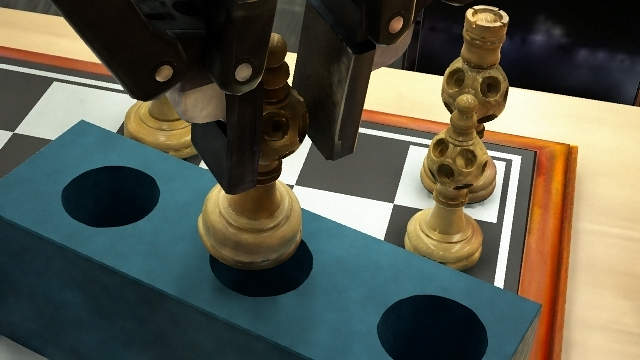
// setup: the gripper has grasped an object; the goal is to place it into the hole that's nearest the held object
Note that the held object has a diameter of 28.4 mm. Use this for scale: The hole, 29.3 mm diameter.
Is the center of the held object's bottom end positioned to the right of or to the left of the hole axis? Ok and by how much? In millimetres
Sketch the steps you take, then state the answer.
Lower end at (250,231), hole at (261,260)
Gap along the axis ≈ 12.6 mm
Pushed straight in, it lands at (249,265)
Its miss has a component of 11.8 px to the left
Scale that way ≈ 3.55 px/mm
Offset = 11.8 / 3.55 = 3.3 mm
Answer: 3.3 mm left
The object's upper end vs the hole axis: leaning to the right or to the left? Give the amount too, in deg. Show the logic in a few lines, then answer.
Lower end at (250,231)
50 mm back along its center line: (264,96)
If it were straight, that would be at (251,77)
The difference has a component of 13.1 px to the right
At about 4.13 px/mm, that's 13.1 / 4.13 = 3.2 mm
Its upper end leans asin(3.2 / 50) = 4° that way, so its lower end points to the left
Answer: 4° right
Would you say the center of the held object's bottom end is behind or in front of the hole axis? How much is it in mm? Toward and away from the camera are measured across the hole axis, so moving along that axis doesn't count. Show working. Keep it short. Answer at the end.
Lower end at (250,231), hole at (261,260)
Gap along the axis ≈ 12.6 mm
Pushed straight in, it lands at (249,265)
Its miss has a component of 4.7 px toward the viewer
Scale that way ≈ 2.41 px/mm
Offset = 4.7 / 2.41 = 2.0 mm
Answer: 2.0 mm in front
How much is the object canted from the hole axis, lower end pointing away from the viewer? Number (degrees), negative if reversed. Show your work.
Lower end at (250,231)
50 mm back along its center line: (264,96)
If it were straight, that would be at (251,77)
The difference has a component of 16.9 px toward the viewer
At about 2.27 px/mm, that's 16.9 / 2.27 = 7.4 mm
Its upper end leans asin(7.4 / 50) = 9° that way, so its lower end points away from the viewer
Answer: 9
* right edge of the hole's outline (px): (314,261)
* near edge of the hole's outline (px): (261,297)
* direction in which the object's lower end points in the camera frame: [-0.12, 0.68, 0.72]
